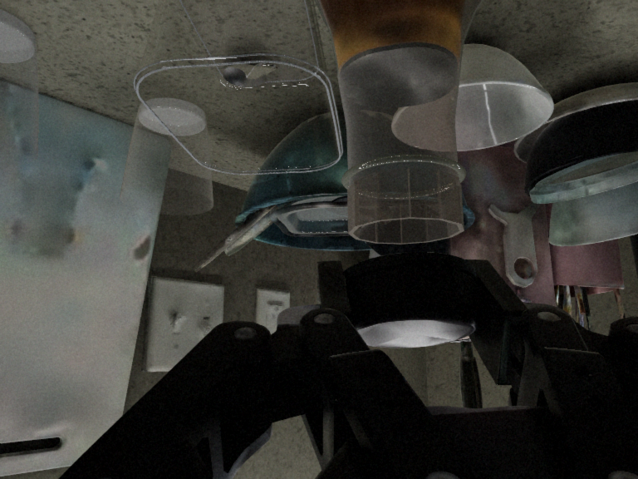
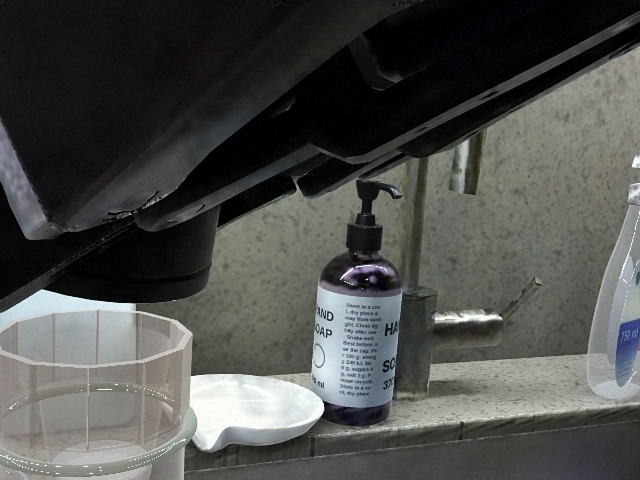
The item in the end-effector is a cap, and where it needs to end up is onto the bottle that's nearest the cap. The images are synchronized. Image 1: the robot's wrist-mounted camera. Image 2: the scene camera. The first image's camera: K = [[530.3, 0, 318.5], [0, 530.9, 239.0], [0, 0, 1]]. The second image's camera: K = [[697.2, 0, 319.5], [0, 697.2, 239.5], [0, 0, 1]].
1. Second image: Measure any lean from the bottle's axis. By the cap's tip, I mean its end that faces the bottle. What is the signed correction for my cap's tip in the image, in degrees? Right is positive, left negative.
9°
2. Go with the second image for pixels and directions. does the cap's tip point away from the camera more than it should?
yes
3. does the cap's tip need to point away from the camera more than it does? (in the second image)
no
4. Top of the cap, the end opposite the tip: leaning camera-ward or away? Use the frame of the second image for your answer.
Camera-ward
